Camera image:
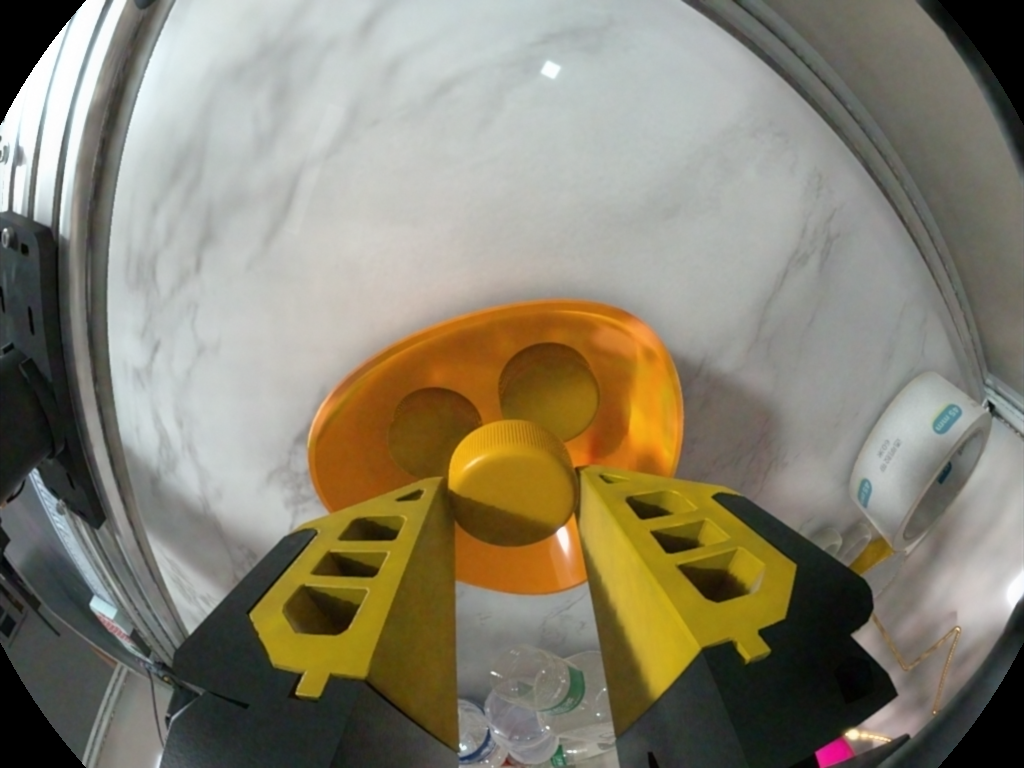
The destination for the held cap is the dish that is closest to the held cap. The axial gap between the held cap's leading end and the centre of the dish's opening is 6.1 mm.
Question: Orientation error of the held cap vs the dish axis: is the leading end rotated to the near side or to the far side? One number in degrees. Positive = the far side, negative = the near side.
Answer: 6
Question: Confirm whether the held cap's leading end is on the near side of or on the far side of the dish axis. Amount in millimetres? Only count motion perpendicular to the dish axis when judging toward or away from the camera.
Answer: 13.0 mm to the near side
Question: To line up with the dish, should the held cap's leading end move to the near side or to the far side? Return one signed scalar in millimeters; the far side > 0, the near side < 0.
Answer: 13.0
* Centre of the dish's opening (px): [510, 494]
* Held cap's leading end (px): [511, 473]
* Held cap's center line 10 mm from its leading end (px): [513, 498]
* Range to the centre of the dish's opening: 11.1 cm
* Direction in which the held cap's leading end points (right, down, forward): [-0.06, -0.38, 0.92]
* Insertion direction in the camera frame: [-0.06, -0.47, 0.88]
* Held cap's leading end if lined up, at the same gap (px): [512, 509]
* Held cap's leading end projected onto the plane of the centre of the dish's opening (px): [509, 458]
